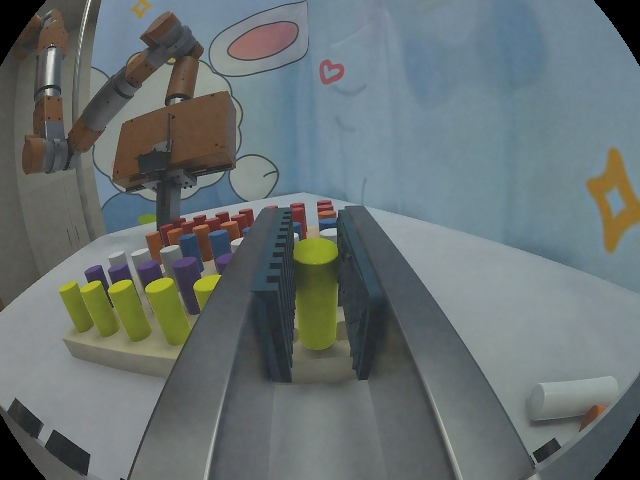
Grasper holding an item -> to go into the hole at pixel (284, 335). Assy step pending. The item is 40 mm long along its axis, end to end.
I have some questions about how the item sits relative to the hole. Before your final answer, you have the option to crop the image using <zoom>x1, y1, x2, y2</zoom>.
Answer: <zoom>200, 200, 430, 430</zoom>
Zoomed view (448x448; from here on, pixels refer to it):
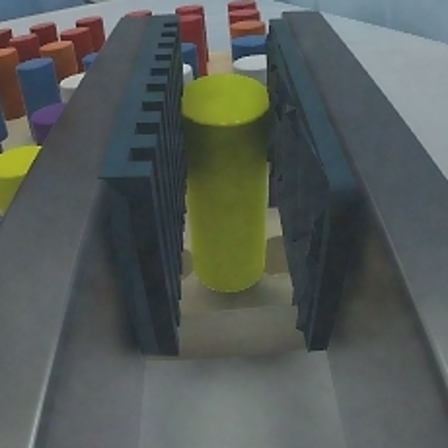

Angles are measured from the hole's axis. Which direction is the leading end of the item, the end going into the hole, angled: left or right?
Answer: left

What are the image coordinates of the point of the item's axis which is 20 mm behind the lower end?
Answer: (226, 194)

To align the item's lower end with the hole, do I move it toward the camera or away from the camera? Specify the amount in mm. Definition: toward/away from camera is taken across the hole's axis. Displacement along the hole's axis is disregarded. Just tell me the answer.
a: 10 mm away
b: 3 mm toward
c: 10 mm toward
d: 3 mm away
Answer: a

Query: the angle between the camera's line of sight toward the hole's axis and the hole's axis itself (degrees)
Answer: 51 degrees

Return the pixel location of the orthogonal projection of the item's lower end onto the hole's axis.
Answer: (159, 245)

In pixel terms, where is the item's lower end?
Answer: (229, 264)

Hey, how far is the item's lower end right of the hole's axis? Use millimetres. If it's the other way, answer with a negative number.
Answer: 14

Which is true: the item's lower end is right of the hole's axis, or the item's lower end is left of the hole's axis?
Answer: Right

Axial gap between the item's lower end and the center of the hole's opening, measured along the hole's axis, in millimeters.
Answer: 5 mm

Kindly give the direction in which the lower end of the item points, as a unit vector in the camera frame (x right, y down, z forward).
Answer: [0.01, 0.86, 0.51]

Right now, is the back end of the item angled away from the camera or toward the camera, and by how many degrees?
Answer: Toward the camera, 13 degrees

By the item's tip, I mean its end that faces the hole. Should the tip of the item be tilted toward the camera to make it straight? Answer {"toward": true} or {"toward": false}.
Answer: {"toward": true}

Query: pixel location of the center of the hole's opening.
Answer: (163, 264)

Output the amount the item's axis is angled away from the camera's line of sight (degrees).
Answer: 38 degrees
